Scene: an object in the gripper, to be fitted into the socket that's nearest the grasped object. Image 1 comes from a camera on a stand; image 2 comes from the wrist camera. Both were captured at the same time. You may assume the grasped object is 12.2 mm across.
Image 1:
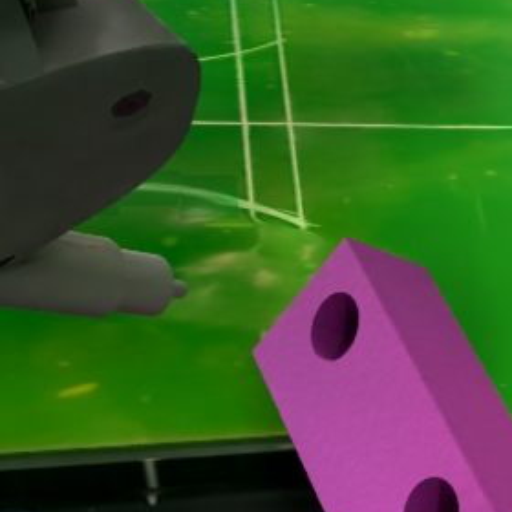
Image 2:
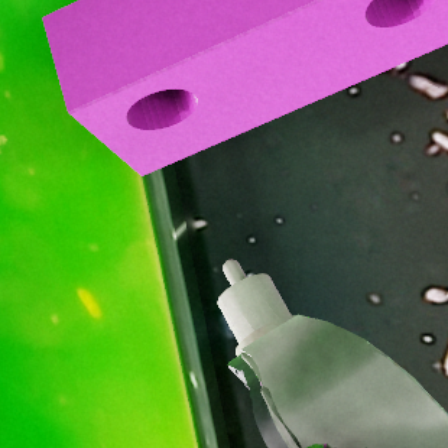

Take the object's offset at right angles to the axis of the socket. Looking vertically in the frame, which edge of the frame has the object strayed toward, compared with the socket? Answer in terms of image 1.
The bottom edge
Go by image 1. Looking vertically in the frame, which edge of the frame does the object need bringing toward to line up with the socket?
The top edge
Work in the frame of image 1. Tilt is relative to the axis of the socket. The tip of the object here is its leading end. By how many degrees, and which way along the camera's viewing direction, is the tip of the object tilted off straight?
7° away from the camera
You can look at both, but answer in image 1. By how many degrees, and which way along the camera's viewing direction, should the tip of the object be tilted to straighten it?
7° toward the camera
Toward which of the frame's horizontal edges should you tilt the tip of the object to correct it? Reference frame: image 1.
Toward the bottom edge
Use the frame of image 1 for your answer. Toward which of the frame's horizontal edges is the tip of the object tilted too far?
Toward the top edge
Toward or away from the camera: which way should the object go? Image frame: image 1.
Away from the camera
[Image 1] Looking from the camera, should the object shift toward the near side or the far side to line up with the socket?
Far side
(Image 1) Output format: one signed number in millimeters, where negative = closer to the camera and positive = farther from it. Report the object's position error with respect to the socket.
-2.9
